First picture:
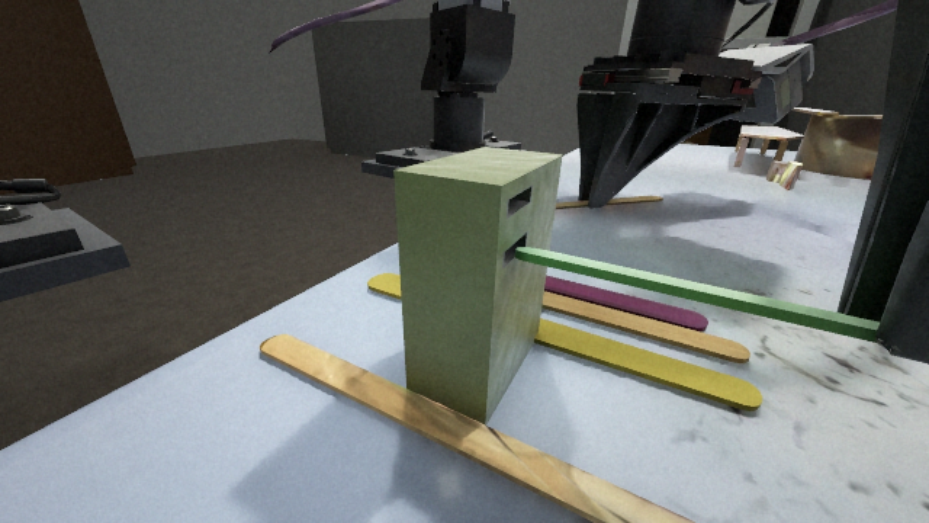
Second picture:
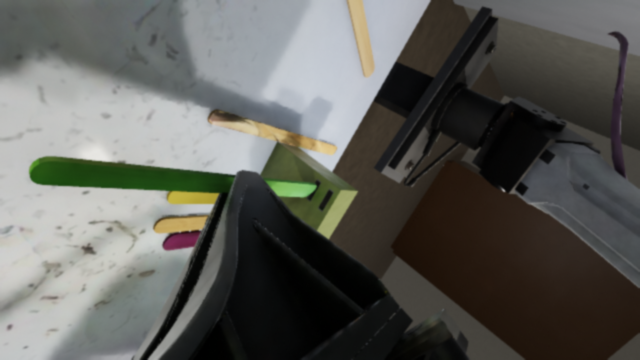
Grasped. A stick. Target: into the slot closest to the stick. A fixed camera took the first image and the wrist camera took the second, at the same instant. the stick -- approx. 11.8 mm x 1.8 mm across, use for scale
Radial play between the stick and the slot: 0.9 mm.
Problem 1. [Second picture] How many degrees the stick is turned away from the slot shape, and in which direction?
16.3° clockwise
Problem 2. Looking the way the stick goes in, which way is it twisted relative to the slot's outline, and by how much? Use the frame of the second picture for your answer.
Clockwise, 16.3°
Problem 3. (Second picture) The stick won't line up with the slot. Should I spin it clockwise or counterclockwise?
Spin it 16.3° counterclockwise.
